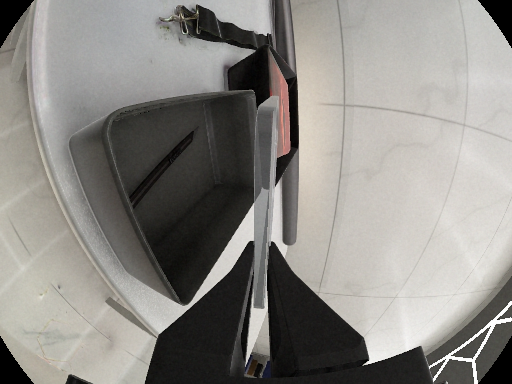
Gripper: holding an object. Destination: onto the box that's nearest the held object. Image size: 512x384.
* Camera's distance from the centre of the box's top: 17.9 cm
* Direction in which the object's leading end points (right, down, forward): [-0.99, -0.06, 0.09]
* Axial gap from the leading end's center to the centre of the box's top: 30.4 mm
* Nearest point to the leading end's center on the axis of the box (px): (257, 173)
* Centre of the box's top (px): (225, 171)

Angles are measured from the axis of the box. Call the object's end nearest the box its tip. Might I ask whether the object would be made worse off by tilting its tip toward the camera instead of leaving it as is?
Yes
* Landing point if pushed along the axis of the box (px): (236, 173)
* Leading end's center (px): (266, 175)

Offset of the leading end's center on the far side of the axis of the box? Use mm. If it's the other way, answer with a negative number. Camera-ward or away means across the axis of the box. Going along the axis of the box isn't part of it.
+25.9

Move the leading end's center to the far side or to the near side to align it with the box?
Near side

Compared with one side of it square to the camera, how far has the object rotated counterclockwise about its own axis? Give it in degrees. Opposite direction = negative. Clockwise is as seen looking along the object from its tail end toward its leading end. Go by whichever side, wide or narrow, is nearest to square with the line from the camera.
+24.1

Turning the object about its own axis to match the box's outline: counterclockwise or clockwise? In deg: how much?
Counterclockwise, 0.1°

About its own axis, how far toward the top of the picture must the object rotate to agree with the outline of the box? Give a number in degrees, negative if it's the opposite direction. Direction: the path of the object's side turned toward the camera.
-0.1
